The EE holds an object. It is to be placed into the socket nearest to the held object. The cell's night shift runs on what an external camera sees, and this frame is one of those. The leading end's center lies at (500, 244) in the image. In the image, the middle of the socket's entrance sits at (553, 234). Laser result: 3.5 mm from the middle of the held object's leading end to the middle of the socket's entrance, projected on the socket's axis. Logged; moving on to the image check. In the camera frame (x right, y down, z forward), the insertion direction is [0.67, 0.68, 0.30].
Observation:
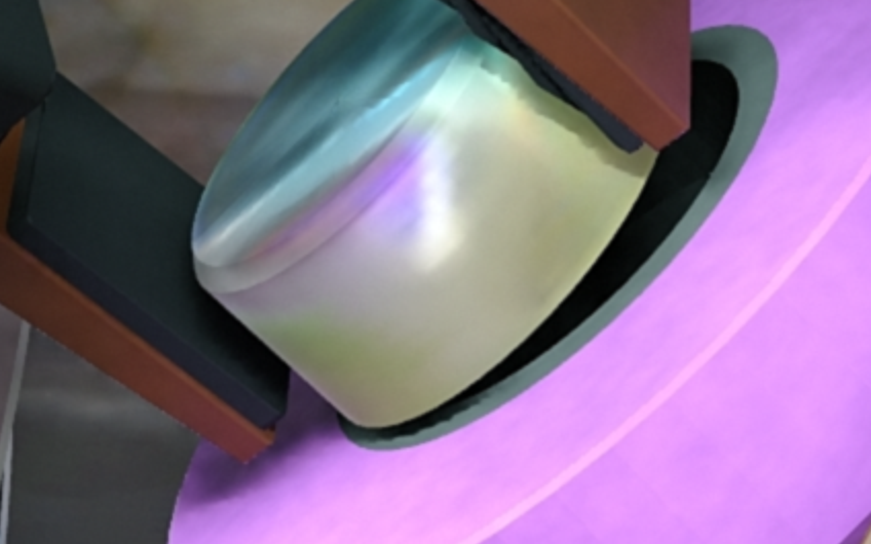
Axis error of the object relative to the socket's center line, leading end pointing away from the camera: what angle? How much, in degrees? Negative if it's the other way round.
+1
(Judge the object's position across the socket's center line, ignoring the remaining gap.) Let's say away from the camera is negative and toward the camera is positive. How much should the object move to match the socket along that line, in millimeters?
-1.2 mm
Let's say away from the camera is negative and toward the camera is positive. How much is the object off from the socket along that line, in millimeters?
+1.2 mm
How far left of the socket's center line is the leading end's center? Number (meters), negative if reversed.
+0.0045
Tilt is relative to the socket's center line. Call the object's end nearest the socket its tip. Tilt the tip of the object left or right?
Left
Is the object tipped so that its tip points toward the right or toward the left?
Its tip points toward the right.
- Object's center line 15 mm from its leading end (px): (395, 149)
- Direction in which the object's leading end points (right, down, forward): [0.71, 0.63, 0.31]
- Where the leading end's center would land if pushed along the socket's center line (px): (523, 267)
